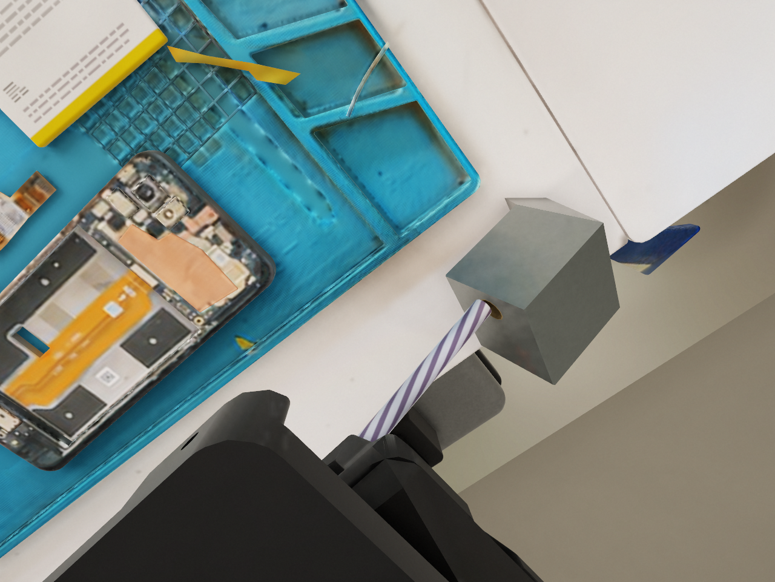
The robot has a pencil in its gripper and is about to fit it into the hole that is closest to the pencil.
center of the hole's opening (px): (491,309)
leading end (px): (483,306)
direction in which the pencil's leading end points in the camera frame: [0.66, -0.68, 0.31]
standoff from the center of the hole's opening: 2 mm
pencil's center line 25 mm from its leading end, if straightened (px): (439,353)
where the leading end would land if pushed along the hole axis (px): (487,302)
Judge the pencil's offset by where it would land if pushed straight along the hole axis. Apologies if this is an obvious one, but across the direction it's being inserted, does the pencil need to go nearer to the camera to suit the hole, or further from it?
further
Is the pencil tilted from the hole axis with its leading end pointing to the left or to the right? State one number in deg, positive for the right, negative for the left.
-2
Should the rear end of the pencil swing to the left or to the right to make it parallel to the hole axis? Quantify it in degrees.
2° left
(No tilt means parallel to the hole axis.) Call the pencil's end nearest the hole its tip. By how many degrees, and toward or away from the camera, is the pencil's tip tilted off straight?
3 degrees, away from the camera.
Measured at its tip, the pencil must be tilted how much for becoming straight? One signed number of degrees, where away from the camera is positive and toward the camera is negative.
-3°
